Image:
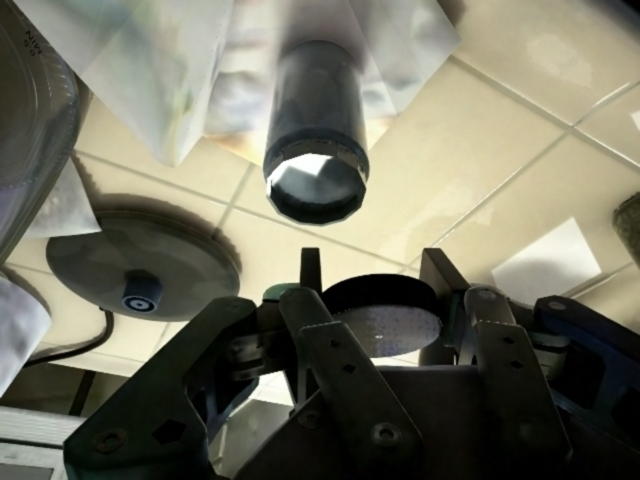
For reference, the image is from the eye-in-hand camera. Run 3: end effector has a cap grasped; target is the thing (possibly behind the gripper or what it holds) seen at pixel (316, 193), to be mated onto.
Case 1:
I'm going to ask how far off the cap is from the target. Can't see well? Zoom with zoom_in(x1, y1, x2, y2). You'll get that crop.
zoom_in(210, 90, 530, 410)
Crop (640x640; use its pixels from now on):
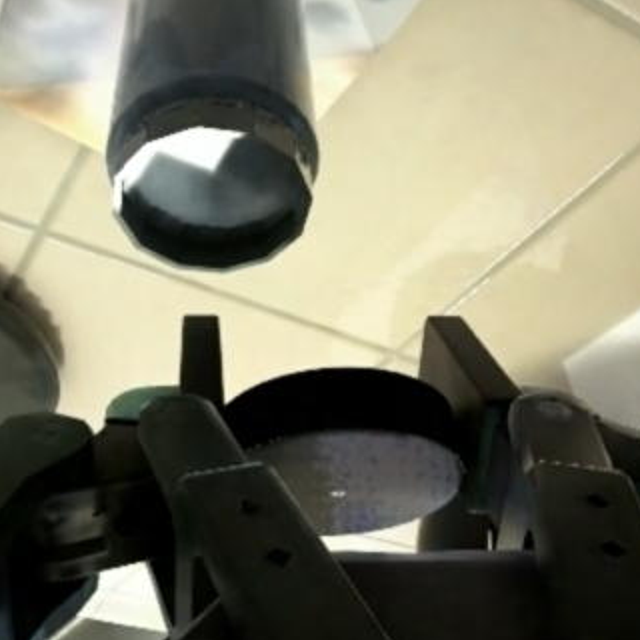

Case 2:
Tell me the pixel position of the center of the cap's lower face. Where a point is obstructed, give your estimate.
(331, 429)

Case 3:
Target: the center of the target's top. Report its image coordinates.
(212, 206)

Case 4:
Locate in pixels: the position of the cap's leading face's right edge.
(452, 423)

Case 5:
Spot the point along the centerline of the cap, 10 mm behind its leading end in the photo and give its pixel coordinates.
(336, 479)

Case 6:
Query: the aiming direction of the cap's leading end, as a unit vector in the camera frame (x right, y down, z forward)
[-0.01, -0.80, 0.60]

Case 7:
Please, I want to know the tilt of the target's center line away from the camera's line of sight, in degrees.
44°

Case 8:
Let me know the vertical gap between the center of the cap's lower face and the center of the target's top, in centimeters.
3.50 cm

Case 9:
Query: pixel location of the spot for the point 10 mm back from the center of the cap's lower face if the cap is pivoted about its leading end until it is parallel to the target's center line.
(335, 478)

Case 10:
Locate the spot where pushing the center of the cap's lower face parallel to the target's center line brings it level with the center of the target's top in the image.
(318, 285)

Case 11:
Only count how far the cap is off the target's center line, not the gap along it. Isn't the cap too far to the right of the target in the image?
Yes

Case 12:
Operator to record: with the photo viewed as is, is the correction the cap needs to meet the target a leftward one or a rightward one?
Leftward

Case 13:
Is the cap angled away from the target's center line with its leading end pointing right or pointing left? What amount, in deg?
Left, 1°

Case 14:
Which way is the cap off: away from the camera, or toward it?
away

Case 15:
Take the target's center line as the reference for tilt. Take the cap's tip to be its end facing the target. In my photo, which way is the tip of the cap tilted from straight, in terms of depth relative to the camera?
Toward the camera
